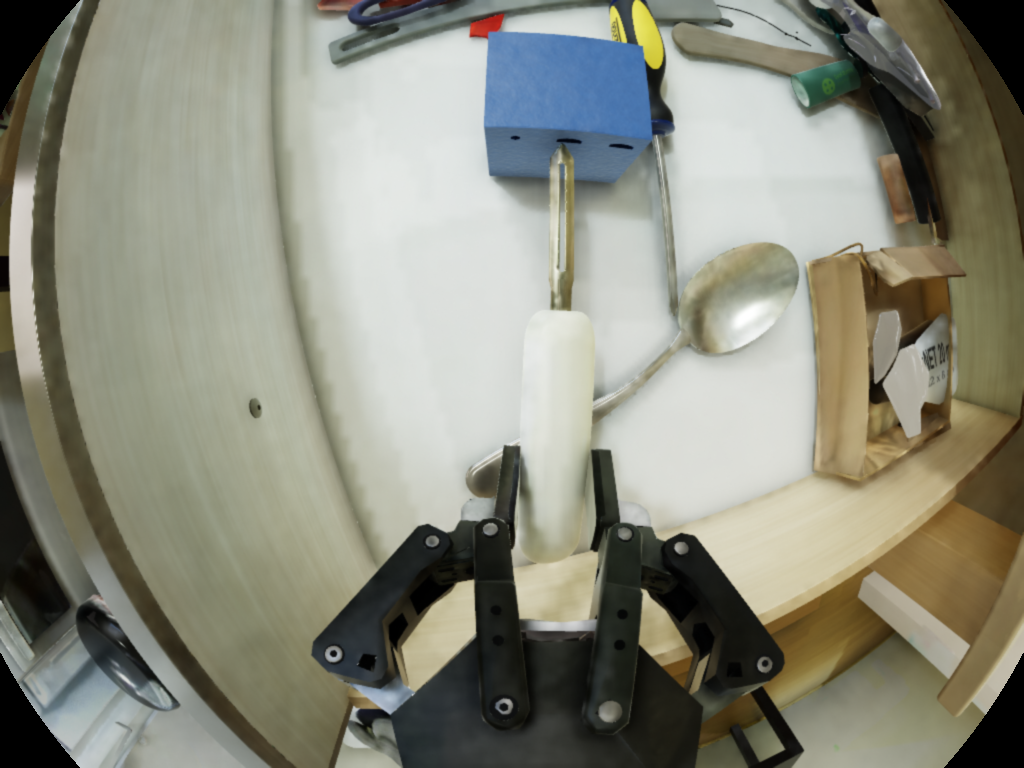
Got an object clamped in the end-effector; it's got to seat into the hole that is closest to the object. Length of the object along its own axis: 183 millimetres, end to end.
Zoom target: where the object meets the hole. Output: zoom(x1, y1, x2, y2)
zoom(510, 130, 610, 230)
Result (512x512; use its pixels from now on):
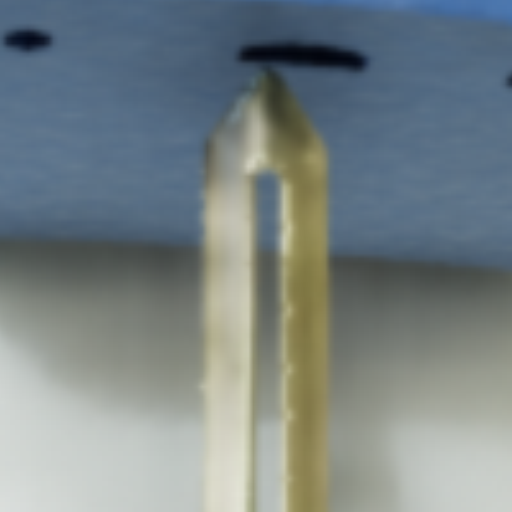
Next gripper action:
Move the object 3 mm right and 1 mm away from the camera. Then guide it straight in.
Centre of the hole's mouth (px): (305, 54)
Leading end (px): (267, 68)
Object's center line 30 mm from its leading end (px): (265, 415)
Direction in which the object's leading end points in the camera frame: [0.03, -0.98, -0.19]
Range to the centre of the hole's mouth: 17.4 cm
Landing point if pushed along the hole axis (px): (267, 48)
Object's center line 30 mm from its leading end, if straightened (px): (268, 413)
